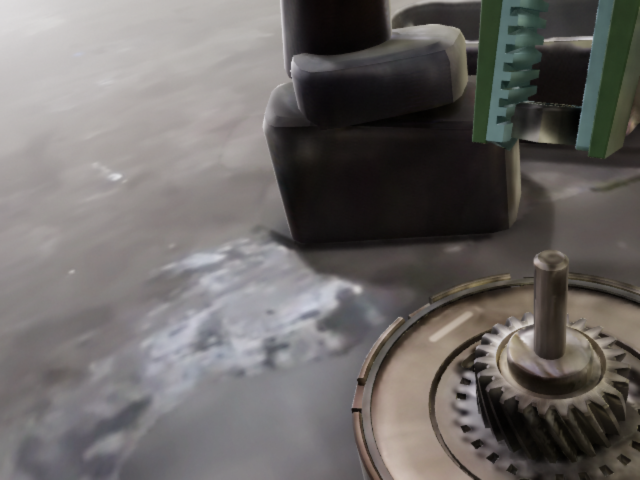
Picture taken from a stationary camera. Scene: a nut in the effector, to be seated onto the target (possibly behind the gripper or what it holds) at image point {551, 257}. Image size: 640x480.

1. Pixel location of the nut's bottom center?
[548, 139]
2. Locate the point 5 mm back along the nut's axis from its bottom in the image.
[551, 119]
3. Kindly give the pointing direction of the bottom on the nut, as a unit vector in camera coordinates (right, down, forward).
[-0.07, 0.96, 0.26]
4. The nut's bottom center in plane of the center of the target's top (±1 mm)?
No
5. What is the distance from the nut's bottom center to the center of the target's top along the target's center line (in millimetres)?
35
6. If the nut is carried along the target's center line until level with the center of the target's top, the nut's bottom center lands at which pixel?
[546, 256]
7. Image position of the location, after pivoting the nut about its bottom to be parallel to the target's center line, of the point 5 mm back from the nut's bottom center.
[548, 121]
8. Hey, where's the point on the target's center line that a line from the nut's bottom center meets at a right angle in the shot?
[553, 140]
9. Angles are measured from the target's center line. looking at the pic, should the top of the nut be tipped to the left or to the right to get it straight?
left
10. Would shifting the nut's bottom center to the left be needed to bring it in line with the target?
No
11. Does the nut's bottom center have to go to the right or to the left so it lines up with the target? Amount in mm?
1 mm right
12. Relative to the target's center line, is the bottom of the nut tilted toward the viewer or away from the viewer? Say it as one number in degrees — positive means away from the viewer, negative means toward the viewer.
-23
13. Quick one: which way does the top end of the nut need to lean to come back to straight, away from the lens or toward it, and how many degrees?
Toward the lens, 23°
